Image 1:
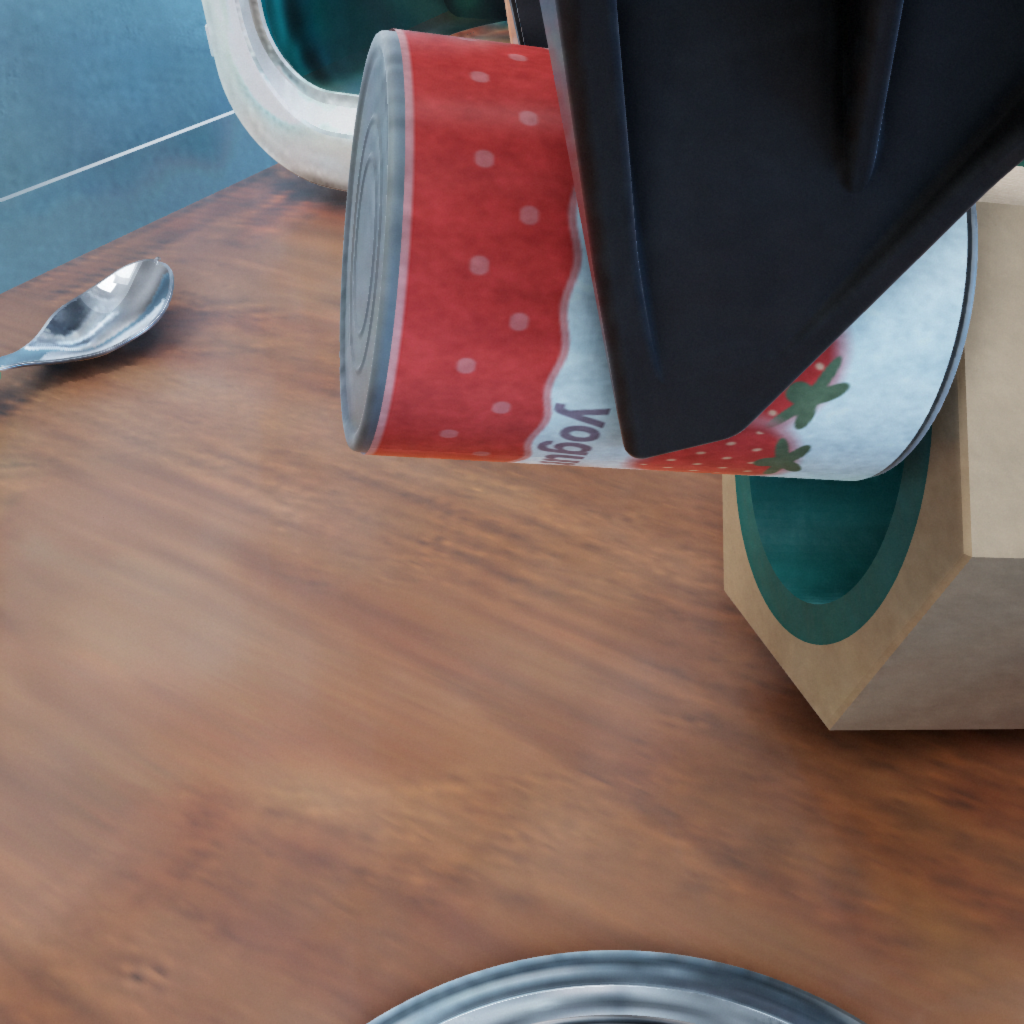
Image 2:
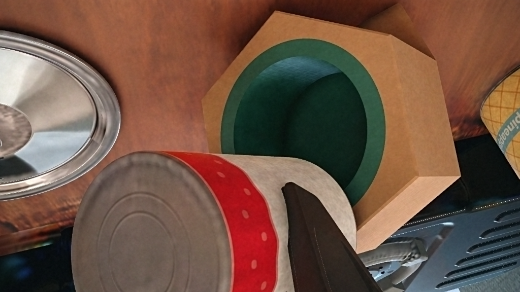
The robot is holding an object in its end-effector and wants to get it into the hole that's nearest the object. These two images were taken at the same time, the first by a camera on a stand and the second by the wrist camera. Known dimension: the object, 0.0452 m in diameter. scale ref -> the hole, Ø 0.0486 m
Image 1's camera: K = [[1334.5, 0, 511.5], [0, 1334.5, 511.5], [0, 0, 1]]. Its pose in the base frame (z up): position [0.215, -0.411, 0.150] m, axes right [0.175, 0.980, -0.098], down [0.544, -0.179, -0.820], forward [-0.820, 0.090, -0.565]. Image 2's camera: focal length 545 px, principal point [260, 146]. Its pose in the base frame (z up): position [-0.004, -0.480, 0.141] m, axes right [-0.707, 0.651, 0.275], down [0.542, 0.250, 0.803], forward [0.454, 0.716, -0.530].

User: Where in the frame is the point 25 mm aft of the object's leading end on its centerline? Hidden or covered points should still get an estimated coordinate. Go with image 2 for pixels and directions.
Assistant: [240, 240]
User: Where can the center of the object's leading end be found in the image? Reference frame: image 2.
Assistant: [288, 232]
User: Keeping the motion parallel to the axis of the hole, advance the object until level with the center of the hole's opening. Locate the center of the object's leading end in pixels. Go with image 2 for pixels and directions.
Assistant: [299, 230]
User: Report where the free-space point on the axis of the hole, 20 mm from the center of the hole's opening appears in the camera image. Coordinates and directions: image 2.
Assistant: [259, 128]
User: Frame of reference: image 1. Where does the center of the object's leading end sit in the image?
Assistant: [874, 292]
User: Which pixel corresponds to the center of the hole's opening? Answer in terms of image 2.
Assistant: [295, 133]
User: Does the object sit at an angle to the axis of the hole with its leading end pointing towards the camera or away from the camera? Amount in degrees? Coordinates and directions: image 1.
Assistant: 0°
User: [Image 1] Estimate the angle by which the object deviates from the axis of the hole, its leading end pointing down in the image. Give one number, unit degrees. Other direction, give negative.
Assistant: 1
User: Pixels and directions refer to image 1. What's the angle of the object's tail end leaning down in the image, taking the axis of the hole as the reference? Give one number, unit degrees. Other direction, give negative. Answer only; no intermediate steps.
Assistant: -1
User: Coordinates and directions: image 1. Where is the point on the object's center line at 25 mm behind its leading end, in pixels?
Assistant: [675, 274]
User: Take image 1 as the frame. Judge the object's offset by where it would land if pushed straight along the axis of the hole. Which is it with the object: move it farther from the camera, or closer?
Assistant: Move it farther from the camera, 24.7 mm.
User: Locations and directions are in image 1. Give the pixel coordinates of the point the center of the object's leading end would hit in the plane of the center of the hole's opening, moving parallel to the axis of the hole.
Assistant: [922, 296]
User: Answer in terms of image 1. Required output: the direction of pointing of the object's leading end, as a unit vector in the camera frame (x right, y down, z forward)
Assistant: [0.97, 0.05, 0.22]
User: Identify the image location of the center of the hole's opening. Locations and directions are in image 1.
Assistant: [818, 430]
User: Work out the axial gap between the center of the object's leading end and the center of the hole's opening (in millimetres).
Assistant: 6.3
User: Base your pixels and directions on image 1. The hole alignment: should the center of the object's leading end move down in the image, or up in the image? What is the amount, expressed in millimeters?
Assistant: 18.0 mm down
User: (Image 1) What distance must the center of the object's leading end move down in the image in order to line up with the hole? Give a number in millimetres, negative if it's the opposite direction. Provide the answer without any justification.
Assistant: 18.0
